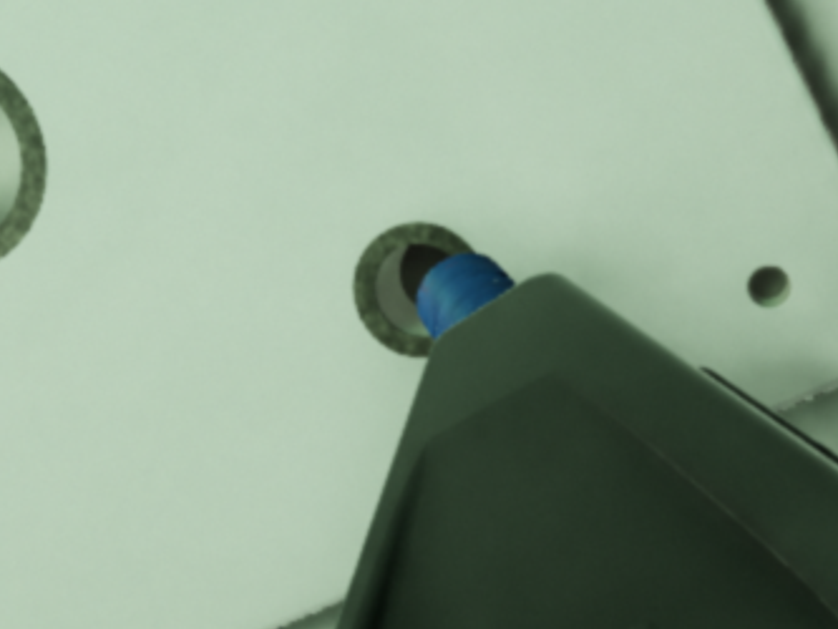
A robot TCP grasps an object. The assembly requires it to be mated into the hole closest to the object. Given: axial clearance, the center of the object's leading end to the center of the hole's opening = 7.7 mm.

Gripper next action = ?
Tilt the object's back end 28° to the left and 11° toward the top of the picture, pivoting on its leading end. Move the object 0.54 cm to the left and 0.12 cm toward the bottom of the picture. Then slide it straight in.
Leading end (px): [460, 295]
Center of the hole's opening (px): [419, 290]
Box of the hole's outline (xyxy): [373, 243, 466, 337]
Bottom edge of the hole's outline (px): [420, 337]
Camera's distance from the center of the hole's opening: 11.2 cm
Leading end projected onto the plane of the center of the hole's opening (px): [477, 279]
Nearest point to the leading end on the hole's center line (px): [399, 306]
